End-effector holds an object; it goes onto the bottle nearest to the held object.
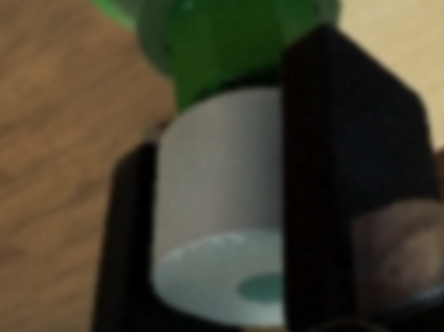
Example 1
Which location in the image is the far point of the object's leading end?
x=277, y=204
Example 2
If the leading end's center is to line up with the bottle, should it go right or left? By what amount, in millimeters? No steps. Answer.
0 mm
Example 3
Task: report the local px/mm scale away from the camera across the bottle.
4.1
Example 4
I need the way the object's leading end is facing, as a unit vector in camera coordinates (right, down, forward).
[-0.04, -0.78, 0.62]
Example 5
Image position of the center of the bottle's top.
x=260, y=118
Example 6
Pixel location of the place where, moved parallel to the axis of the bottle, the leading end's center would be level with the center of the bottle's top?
x=259, y=117
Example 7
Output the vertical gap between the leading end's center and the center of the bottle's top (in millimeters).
6
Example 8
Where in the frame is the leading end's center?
x=266, y=152
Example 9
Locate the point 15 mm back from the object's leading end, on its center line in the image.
x=270, y=248
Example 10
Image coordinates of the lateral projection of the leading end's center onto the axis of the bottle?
x=267, y=152
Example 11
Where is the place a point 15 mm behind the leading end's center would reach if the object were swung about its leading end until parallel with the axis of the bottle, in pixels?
x=286, y=246
